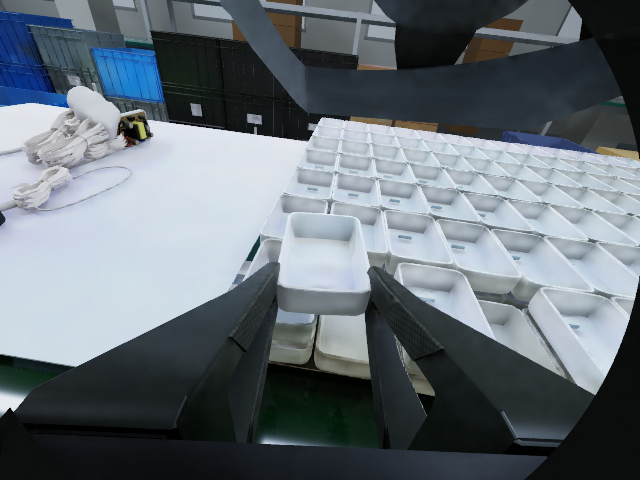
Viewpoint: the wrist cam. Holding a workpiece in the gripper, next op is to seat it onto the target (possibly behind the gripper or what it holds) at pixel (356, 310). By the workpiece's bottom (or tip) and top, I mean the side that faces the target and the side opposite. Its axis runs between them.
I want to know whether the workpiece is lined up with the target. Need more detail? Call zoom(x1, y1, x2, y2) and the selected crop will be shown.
zoom(220, 190, 490, 460)
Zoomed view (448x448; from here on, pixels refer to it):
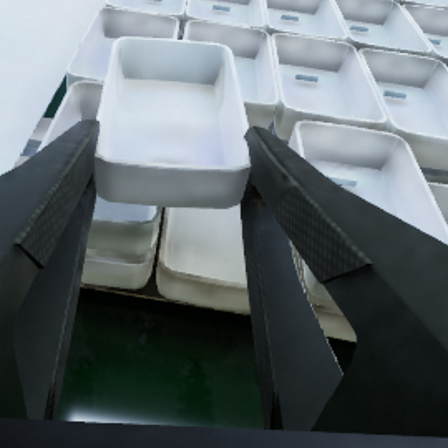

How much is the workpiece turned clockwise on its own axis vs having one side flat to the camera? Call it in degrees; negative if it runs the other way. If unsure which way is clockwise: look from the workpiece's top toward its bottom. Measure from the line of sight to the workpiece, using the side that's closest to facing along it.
-4

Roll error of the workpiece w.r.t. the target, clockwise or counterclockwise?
Counterclockwise

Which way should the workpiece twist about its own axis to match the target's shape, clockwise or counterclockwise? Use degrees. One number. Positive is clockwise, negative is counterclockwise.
6

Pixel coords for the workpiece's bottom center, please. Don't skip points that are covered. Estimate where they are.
[168, 137]

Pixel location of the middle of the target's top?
[226, 200]

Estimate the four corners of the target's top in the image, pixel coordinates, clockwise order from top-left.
[175, 131], [278, 146], [297, 297], [154, 274]

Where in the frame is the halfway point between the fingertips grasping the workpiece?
[172, 141]

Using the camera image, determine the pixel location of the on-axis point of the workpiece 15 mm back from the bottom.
[172, 98]

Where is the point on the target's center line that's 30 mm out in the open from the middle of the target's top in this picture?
[244, 132]

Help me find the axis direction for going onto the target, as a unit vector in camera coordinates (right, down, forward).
[-0.10, 0.81, 0.58]

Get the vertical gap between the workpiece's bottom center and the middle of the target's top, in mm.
23 mm

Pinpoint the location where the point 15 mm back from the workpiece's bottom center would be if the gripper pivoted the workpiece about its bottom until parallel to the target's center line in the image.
[173, 98]

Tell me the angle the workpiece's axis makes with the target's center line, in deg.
1 degree
